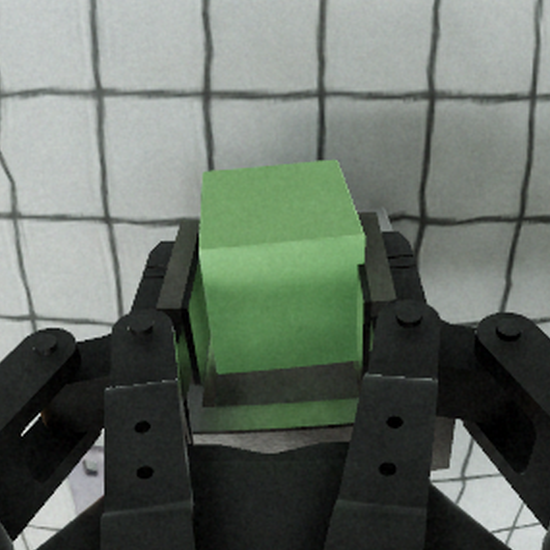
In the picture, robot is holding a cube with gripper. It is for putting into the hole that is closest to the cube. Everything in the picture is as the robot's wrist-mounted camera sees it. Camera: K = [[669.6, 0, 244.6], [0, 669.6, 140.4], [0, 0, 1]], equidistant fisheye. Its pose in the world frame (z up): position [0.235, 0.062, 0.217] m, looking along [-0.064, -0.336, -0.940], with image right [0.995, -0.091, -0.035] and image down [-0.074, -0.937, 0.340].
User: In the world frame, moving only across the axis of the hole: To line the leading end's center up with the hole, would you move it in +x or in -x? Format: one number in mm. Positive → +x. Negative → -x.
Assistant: -1
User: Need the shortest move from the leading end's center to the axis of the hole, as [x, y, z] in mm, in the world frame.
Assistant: [-0.7, 0.0, 4.5]
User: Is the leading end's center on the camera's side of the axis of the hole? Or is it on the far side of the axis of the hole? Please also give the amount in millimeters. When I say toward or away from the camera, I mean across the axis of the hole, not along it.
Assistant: Far side, 4 mm
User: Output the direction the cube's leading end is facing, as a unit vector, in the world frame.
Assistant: [-0.01, -1.00, -0.08]
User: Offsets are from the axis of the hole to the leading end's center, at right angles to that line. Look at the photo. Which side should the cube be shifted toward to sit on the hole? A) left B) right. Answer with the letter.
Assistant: A
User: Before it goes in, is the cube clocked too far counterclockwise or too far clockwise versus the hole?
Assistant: counterclockwise
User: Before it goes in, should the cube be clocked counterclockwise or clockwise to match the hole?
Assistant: clockwise
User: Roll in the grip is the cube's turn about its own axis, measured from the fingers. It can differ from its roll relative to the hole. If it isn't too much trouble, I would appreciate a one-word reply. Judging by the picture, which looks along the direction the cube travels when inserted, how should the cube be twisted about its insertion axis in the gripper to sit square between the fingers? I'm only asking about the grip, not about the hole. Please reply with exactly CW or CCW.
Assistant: CW
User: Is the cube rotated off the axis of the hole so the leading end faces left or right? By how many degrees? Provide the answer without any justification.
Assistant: 0°
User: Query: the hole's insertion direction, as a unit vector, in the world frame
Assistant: [0.00, -1.00, 0.00]
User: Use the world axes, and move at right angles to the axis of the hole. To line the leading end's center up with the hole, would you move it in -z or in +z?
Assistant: +z
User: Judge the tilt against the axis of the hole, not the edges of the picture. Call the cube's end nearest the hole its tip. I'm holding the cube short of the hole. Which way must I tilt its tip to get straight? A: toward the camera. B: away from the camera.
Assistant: A
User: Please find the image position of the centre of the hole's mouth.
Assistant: (282, 350)
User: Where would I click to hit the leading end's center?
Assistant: (283, 320)
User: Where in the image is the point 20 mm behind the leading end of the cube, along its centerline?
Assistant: (279, 256)
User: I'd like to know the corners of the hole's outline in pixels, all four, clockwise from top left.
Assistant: (213, 310), (349, 301), (367, 397), (201, 407)
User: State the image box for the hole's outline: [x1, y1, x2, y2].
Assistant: [201, 301, 367, 407]
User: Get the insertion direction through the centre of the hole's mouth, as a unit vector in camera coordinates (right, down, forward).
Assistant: [0.09, 0.94, 0.34]
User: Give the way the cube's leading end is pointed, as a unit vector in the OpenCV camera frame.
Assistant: [0.08, 0.91, 0.41]
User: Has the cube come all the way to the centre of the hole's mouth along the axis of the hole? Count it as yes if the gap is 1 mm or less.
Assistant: No
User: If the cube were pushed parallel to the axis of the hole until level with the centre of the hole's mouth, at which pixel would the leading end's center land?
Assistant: (285, 340)
